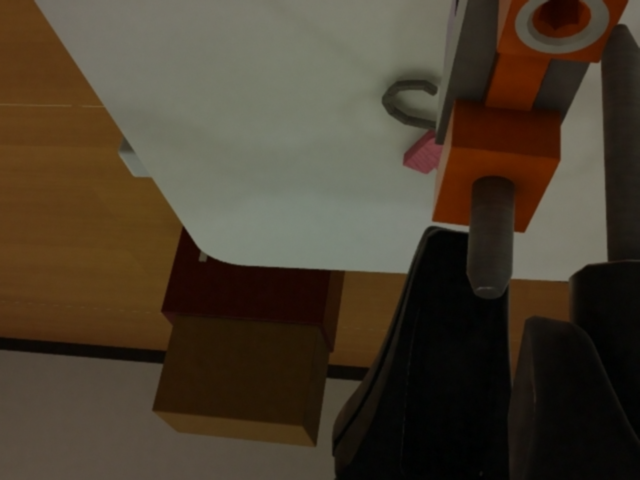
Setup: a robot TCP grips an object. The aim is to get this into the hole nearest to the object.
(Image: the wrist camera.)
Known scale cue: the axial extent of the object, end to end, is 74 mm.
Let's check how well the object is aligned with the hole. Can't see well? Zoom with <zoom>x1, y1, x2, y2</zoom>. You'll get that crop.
<zoom>380, 0, 640, 260</zoom>
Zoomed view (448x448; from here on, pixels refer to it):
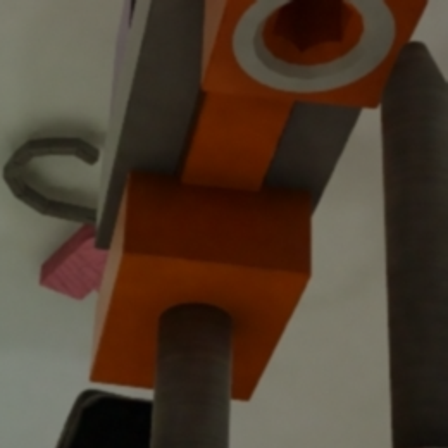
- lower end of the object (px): [412, 44]
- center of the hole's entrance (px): [312, 38]
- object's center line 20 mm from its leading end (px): [421, 247]
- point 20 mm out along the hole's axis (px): [312, 205]
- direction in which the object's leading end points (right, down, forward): [0.05, -0.97, 0.23]
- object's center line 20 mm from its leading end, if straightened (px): [421, 218]
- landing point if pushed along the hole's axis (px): [411, 21]

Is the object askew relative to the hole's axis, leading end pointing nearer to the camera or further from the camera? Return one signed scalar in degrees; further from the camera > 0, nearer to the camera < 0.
-15

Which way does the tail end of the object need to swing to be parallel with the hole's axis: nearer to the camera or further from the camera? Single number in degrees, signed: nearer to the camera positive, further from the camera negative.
15

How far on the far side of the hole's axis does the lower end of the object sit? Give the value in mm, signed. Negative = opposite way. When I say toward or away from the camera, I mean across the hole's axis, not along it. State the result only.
-0.8

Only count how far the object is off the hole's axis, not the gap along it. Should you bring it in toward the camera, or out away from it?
Out away from it
